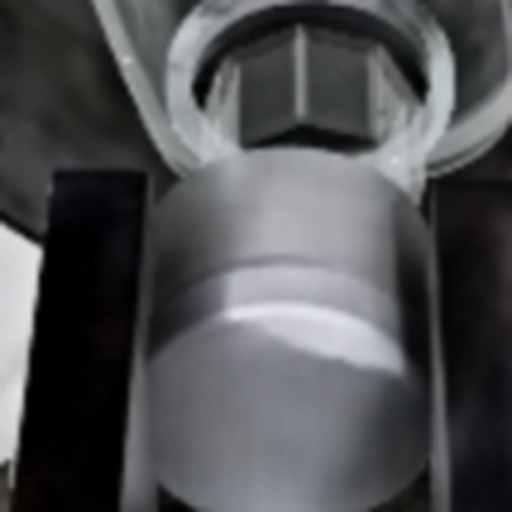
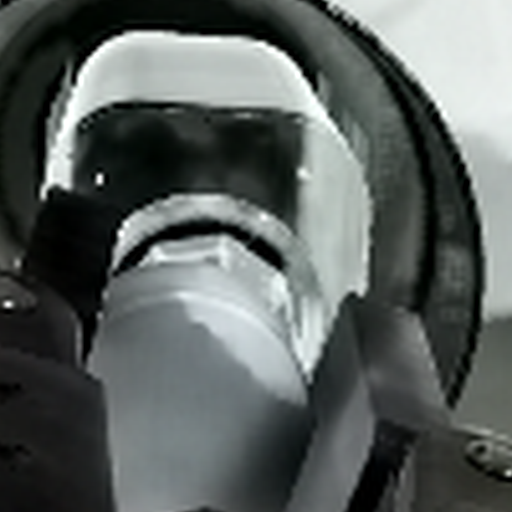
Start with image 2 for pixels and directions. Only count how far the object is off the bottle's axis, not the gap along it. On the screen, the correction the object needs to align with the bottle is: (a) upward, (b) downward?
(a) upward
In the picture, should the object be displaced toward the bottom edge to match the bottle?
No
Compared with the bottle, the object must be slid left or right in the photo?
Right
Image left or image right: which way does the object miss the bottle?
Image left
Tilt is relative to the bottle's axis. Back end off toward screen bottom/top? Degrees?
Toward screen top, 2°
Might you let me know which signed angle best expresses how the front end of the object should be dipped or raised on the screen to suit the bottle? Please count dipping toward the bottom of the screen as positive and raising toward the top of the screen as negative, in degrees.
-2°
